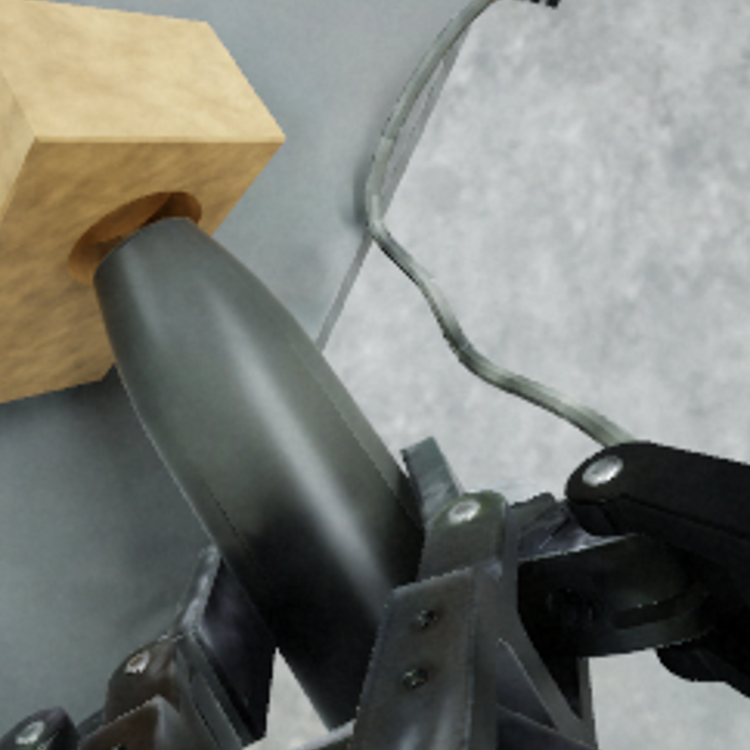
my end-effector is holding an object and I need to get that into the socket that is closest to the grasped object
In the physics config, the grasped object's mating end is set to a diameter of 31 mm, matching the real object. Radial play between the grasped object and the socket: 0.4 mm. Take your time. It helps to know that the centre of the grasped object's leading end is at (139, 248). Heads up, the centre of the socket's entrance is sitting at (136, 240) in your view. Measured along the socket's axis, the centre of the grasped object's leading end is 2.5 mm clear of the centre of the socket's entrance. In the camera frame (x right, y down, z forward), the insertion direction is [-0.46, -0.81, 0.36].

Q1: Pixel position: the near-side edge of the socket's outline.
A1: (117, 207)
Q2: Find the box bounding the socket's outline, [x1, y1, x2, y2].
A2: [67, 191, 201, 284]
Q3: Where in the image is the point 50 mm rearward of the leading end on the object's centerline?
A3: (269, 448)
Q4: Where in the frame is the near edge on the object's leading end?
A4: (130, 231)
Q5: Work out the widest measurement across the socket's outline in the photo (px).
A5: 148 px
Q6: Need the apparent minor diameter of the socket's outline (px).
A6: 69 px
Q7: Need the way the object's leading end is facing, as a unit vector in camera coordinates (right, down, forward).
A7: [-0.54, -0.82, 0.21]
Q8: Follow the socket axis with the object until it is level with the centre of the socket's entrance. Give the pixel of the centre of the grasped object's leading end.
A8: (134, 239)
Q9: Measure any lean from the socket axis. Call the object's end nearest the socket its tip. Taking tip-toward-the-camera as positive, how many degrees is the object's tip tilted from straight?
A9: 9 degrees
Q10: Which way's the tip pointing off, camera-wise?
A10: Toward the camera.
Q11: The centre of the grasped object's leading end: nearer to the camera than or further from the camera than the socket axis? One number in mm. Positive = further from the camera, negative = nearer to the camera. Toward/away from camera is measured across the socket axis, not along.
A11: -1
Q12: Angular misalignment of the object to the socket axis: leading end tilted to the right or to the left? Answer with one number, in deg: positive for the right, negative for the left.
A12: -4
